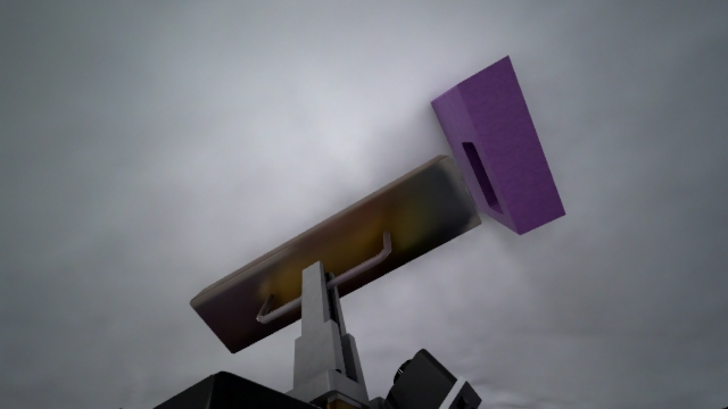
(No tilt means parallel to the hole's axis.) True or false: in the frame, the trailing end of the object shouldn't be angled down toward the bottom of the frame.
True
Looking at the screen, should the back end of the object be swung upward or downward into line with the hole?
upward
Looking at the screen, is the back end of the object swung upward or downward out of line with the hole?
downward
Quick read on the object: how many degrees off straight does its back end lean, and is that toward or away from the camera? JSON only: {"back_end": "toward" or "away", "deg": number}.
{"back_end": "toward", "deg": 2}
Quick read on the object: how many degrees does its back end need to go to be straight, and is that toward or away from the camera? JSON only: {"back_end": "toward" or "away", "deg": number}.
{"back_end": "away", "deg": 2}
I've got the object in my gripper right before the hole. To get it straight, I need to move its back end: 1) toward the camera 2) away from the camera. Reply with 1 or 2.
2
